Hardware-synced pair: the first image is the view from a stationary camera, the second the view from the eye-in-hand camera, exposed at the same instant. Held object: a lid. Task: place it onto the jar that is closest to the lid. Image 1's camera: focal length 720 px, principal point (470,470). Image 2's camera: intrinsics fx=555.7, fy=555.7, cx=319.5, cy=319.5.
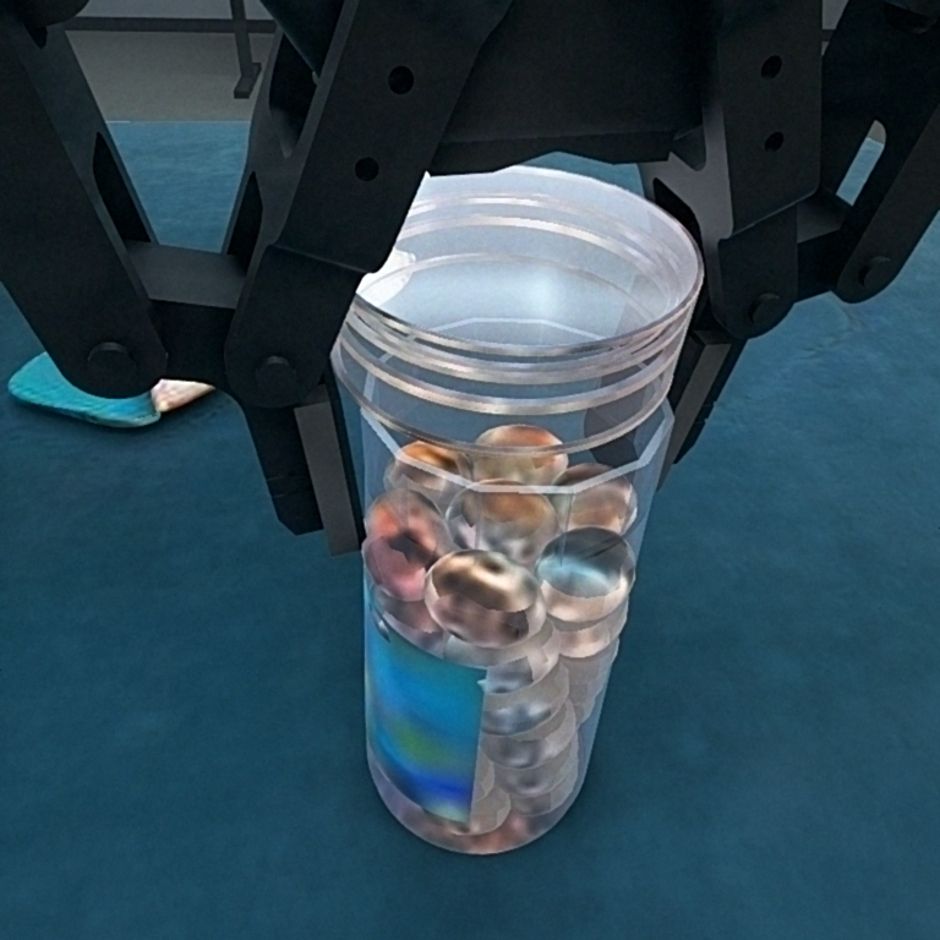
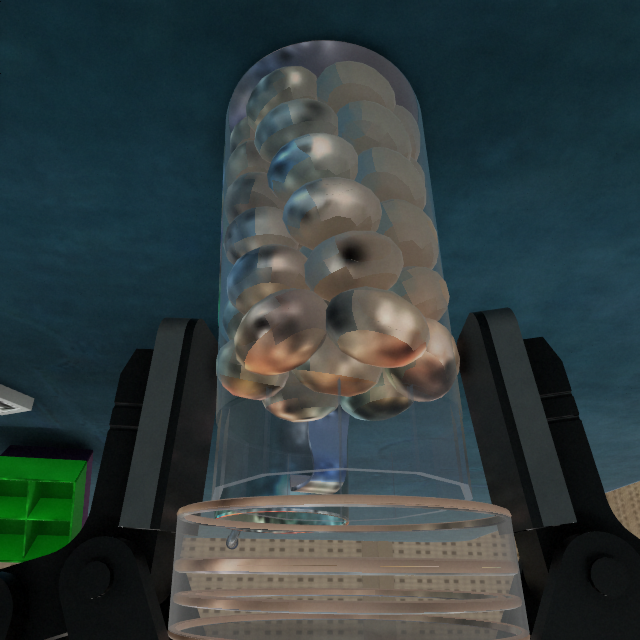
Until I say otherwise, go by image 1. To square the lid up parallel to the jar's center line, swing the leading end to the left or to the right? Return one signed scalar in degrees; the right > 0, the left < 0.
+1

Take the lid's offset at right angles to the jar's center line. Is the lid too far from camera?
Yes

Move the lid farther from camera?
No

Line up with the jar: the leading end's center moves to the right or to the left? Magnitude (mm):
Right, 2.9 mm

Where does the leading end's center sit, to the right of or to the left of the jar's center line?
Left

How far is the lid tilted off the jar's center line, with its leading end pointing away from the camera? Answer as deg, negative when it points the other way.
+5

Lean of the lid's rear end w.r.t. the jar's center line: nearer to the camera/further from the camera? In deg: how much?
Nearer, 5 deg
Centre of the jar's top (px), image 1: (516,391)
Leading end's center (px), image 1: (502,342)
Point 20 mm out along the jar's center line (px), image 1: (526,272)
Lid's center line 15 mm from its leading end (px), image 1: (509,258)
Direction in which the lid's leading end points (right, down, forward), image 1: [-0.04, 0.71, 0.70]
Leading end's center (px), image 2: (342,513)
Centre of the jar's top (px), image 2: (341,500)
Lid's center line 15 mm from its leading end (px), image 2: (343,612)
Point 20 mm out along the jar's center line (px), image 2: (343,621)
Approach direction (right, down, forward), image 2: [0.00, -0.88, 0.48]
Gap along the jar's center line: 3.9 mm
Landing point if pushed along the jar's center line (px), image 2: (341,490)
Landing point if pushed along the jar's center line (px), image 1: (500,363)

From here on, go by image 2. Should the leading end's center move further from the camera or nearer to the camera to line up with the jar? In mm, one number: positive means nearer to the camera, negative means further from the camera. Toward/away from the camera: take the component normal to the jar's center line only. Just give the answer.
-8.6

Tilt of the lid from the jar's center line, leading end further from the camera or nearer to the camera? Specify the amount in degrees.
Nearer, 5 deg

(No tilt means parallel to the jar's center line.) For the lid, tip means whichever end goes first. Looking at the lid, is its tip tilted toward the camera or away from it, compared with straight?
toward
